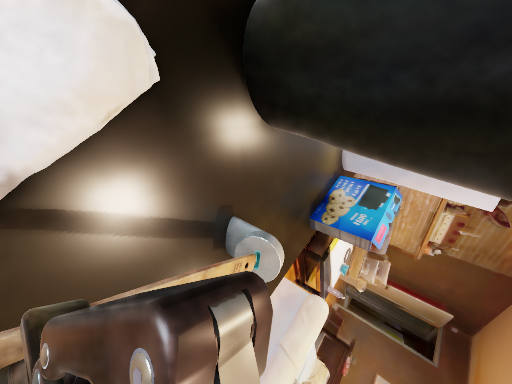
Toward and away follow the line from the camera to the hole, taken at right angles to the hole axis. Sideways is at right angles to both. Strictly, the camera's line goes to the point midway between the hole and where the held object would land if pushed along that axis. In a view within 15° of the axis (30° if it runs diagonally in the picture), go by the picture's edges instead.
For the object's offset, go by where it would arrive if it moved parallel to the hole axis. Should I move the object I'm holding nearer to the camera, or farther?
I should move it nearer.
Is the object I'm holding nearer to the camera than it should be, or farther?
It's farther than it should be.
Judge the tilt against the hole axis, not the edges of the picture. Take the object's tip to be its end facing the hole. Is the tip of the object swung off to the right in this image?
Yes.
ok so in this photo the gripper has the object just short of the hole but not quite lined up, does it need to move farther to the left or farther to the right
farther to the right
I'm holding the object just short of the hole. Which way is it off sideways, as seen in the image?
Left.
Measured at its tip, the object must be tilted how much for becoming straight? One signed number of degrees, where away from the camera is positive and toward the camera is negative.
-9°
